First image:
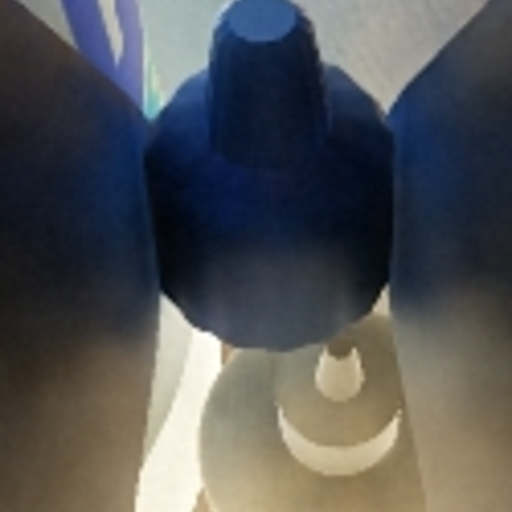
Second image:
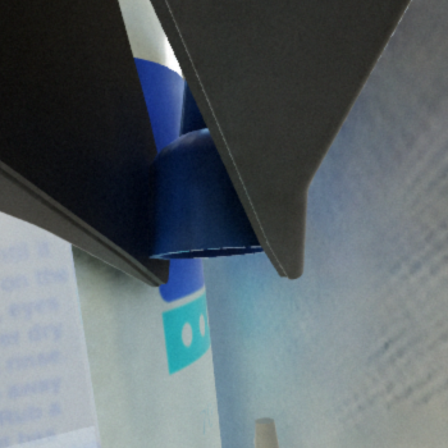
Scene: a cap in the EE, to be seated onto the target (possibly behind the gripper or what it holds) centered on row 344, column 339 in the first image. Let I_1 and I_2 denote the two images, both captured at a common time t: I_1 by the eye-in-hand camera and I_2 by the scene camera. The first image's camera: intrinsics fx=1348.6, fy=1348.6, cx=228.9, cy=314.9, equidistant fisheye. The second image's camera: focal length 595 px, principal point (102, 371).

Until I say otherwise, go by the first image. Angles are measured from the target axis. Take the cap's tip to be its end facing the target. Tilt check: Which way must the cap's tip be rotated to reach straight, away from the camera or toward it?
The tip must be rotated 8° away from the camera.
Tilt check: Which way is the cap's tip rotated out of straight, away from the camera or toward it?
The tip is rotated 8° toward the camera.
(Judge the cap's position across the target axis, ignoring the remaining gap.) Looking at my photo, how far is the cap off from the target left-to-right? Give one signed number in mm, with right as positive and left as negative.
-5.3 mm
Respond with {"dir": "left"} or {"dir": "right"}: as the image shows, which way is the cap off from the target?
{"dir": "left"}
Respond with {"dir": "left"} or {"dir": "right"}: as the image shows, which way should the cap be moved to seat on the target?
{"dir": "right"}
